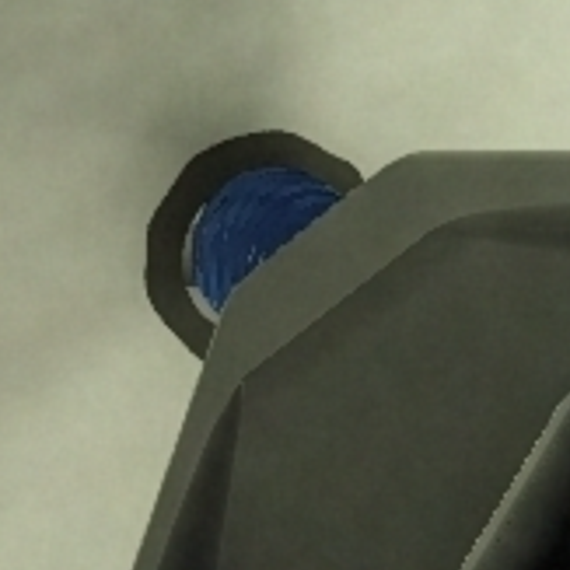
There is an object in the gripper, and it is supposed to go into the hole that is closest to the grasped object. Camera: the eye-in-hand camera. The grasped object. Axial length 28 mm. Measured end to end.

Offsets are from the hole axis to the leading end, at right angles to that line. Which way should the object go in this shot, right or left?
It should go right.

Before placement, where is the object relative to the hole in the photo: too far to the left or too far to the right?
It's too far to the left.

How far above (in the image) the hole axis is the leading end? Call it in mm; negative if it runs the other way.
2.1
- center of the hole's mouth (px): (265, 254)
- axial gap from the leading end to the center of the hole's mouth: 5.2 mm
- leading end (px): (266, 244)
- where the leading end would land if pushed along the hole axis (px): (233, 218)
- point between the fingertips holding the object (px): (448, 312)
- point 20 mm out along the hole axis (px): (404, 365)
